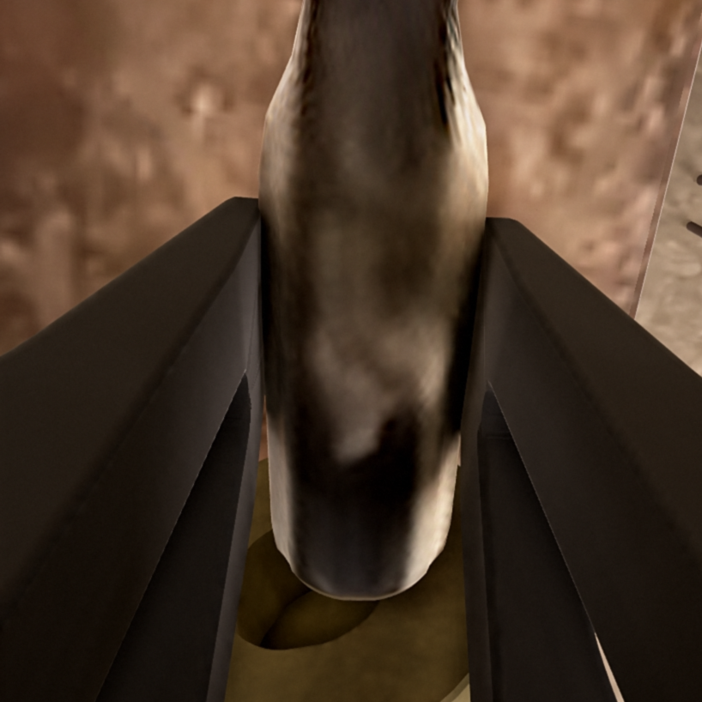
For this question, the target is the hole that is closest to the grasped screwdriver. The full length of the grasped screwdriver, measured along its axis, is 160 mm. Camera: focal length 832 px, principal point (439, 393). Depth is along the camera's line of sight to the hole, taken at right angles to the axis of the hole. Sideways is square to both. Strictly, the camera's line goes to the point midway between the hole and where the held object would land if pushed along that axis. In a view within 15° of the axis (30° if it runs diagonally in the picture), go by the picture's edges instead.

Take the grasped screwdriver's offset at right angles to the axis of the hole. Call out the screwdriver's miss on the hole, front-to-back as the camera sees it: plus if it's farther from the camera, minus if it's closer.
-4.7 mm
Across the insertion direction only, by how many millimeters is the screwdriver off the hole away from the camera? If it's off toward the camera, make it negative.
-4.7 mm
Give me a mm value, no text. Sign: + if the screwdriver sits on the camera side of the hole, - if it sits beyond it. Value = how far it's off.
4.7
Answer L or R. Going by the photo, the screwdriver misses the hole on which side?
R
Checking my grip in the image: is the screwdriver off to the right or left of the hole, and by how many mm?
Right, 5.9 mm
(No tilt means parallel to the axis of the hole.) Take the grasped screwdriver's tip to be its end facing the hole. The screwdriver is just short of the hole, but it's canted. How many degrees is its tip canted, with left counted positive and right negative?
+13.9°
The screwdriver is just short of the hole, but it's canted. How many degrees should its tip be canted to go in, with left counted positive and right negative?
-13.9°
